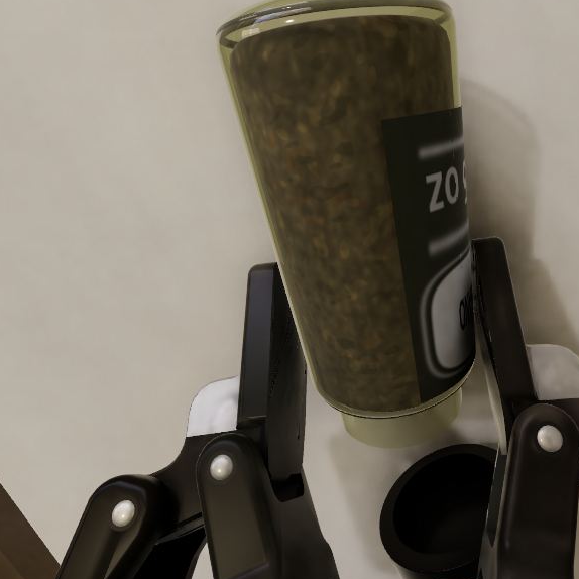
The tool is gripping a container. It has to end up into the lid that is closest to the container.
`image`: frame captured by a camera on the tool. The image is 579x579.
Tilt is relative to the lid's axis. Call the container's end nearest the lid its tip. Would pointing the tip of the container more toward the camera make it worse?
No
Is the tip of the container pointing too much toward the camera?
No
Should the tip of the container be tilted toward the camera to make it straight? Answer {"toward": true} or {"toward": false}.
{"toward": true}
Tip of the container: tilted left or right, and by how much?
Left by 13°
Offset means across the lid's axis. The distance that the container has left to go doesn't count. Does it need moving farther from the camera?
No.
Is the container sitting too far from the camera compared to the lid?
Yes
